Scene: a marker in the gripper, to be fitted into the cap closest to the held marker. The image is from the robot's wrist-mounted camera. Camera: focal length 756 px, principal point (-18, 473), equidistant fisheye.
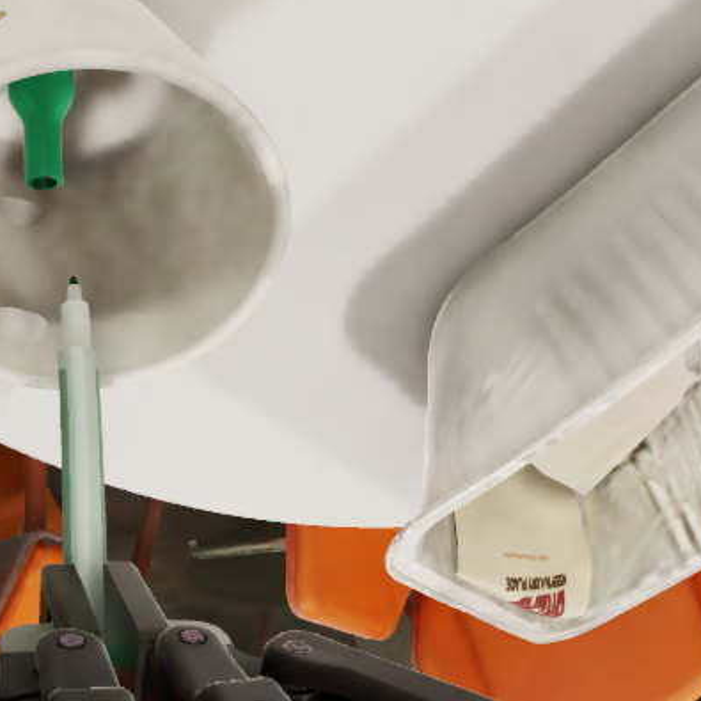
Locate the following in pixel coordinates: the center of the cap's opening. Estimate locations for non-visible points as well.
(44, 183)
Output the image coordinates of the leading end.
(73, 276)
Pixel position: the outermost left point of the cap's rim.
(30, 183)
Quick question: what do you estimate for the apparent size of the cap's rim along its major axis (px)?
27 px
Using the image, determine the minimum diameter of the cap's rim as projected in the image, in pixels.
11 px
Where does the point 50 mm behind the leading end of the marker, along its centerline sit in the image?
(82, 466)
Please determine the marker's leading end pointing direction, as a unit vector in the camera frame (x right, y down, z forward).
[-0.01, -0.98, 0.21]
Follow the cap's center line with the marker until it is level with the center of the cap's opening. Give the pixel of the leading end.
(69, 181)
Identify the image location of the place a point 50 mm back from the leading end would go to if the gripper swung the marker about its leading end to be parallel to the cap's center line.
(78, 471)
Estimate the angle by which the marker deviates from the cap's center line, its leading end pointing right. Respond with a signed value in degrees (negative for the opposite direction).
-1
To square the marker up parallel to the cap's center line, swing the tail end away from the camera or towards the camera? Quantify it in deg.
Away, 9 deg
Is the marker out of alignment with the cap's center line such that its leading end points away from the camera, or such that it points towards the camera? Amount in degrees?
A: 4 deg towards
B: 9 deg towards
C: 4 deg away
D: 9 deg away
D
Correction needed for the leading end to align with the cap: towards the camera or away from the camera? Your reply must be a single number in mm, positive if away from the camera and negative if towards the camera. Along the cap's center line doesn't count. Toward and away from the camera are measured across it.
0.8
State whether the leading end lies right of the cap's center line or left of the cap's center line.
Right
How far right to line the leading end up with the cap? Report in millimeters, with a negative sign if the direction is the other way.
-6.7
